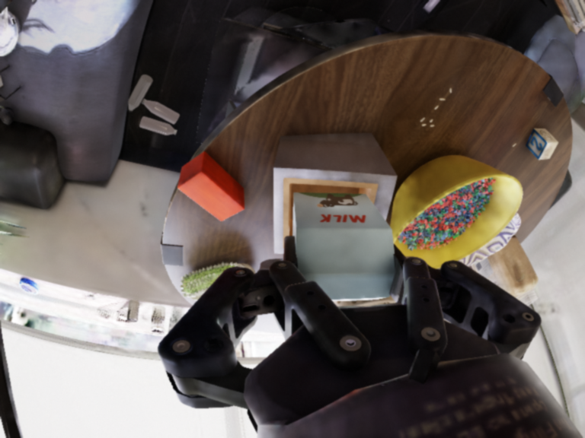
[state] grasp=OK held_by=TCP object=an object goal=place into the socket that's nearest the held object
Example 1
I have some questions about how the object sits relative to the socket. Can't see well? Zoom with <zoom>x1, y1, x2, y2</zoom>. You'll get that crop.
<zoom>240, 140, 450, 350</zoom>
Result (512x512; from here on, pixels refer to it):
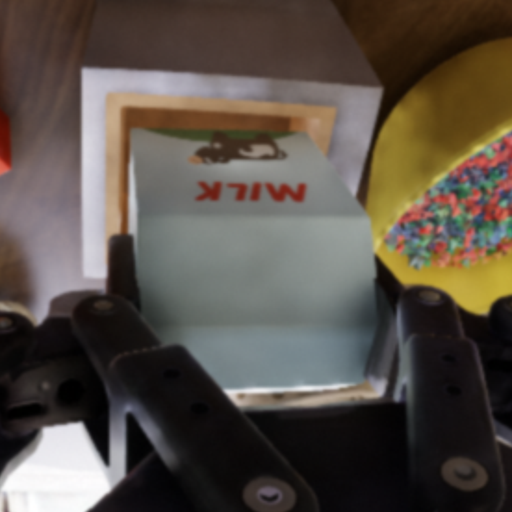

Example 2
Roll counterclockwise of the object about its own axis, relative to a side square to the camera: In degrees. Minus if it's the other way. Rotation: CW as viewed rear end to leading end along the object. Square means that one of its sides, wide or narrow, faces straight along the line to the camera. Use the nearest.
-19

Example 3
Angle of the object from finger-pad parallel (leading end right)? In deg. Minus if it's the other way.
0

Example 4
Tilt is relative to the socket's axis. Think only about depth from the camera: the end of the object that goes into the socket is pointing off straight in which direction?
Away from the camera

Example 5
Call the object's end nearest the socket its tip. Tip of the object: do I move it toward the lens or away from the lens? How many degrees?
Toward the lens, 10°

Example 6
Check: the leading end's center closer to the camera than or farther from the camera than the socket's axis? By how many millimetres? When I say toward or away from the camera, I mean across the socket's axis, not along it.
Farther, 1 mm

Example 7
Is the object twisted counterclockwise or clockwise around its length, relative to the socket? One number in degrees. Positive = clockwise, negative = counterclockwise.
-1

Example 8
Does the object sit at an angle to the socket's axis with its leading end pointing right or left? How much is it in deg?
Left, 5°

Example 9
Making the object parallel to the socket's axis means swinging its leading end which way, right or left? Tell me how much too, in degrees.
Right, 5°

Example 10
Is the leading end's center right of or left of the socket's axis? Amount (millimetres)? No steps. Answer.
0 mm
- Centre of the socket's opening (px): [213, 192]
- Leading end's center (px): [214, 208]
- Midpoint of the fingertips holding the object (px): [232, 263]
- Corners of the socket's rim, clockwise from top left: [121, 105], [321, 118], [288, 264], [116, 256]
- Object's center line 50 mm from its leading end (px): [242, 305]
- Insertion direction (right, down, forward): [0.05, -0.60, 0.80]
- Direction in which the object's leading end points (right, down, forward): [-0.02, -0.43, 0.90]
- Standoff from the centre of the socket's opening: 7 mm
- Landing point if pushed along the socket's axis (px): [213, 194]
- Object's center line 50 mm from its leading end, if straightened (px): [225, 334]
